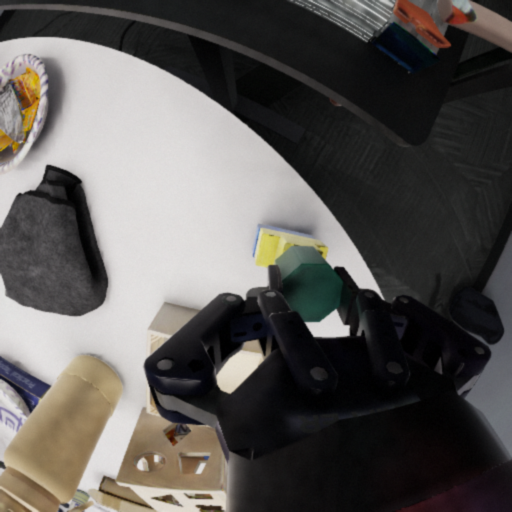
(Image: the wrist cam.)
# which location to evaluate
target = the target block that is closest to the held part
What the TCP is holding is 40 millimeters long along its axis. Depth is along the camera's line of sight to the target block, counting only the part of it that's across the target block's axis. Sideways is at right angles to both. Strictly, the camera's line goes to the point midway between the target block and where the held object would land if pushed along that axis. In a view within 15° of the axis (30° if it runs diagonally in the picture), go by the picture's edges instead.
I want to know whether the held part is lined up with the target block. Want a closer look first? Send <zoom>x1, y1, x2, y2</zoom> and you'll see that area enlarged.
<zoom>260, 210, 360, 310</zoom>
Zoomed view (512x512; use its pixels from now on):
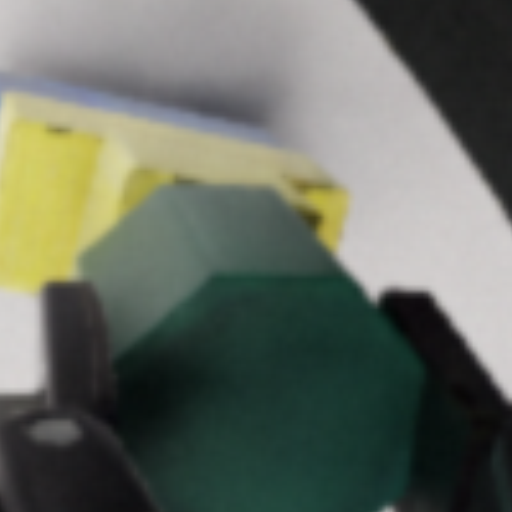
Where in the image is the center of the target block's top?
(202, 285)
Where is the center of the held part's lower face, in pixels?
(203, 312)
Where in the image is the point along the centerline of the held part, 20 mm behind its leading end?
(230, 366)
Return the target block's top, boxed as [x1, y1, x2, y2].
[76, 164, 328, 397]
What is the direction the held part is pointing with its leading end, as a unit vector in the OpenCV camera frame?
[-0.01, -0.28, 0.96]
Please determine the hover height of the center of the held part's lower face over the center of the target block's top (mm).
11.0
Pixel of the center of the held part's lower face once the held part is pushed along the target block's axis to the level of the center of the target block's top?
(189, 287)
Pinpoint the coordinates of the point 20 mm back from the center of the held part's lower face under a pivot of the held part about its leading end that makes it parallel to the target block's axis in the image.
(234, 365)
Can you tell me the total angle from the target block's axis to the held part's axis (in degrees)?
1
